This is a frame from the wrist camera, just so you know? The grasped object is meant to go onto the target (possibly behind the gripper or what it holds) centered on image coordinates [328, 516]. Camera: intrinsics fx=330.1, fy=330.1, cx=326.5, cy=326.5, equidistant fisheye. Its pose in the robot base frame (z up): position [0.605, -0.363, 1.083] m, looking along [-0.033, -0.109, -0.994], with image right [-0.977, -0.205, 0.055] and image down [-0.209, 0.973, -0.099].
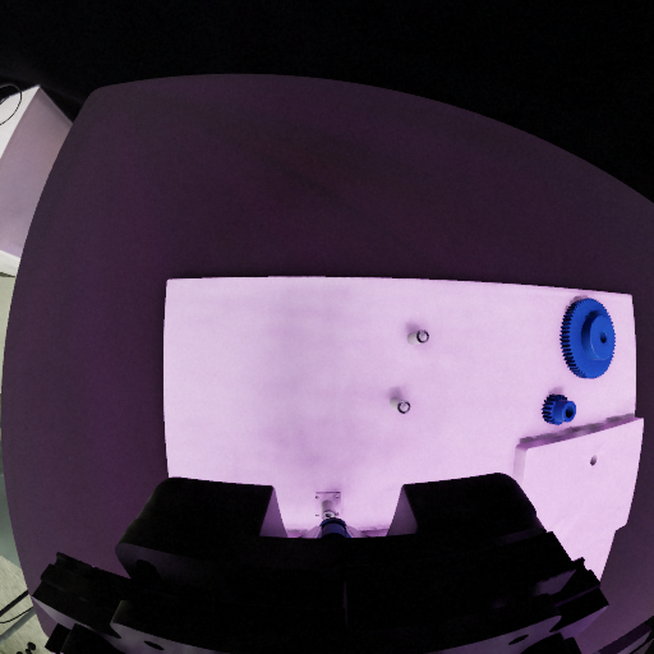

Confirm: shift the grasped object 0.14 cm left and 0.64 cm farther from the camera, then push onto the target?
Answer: No. Tilt the grasped object's back end 4° right, pivoting on its leading end. Then make that move, and push it straight on.
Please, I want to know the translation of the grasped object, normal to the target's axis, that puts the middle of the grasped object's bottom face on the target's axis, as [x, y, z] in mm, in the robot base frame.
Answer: [-0.8, 6.5, 0.0]
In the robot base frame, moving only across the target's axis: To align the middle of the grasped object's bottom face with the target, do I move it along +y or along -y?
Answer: +y
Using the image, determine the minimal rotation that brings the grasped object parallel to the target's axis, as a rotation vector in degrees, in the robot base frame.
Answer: [3, -3, 0]
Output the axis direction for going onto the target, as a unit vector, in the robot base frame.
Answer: [0.00, 0.00, -1.00]
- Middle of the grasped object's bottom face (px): (333, 528)
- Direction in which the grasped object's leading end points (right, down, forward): [0.01, 0.06, 1.00]
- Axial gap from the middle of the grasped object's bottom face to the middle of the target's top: 2.64 cm
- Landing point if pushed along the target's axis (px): (329, 506)
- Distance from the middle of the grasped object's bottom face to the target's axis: 0.66 cm
